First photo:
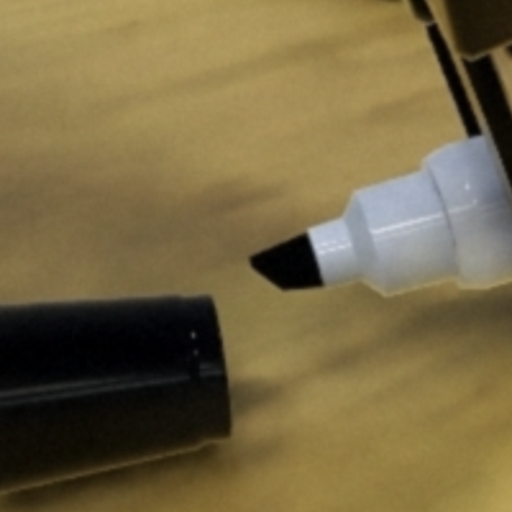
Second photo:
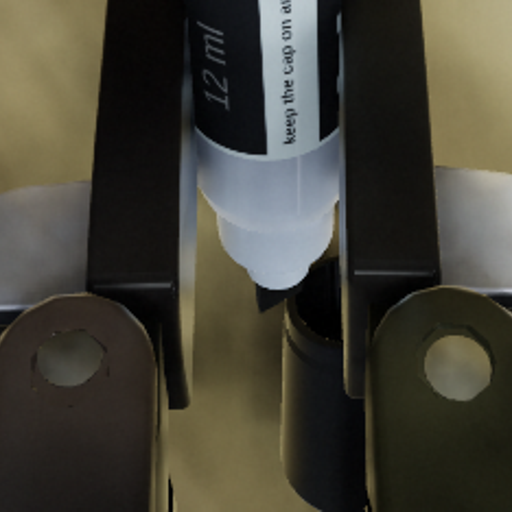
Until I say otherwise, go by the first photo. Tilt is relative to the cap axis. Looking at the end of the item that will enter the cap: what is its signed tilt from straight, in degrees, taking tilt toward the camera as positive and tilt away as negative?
-6.6°
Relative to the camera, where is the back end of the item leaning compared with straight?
Toward the camera
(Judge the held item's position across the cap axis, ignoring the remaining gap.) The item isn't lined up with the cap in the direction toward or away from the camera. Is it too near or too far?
Too far
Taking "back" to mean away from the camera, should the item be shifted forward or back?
forward
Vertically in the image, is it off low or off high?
High
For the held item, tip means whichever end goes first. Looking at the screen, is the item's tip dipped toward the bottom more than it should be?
Yes
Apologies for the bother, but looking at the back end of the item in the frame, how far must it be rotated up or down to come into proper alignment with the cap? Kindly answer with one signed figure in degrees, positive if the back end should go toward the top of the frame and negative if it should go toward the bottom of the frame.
-9.1°
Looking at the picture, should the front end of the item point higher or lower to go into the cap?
higher
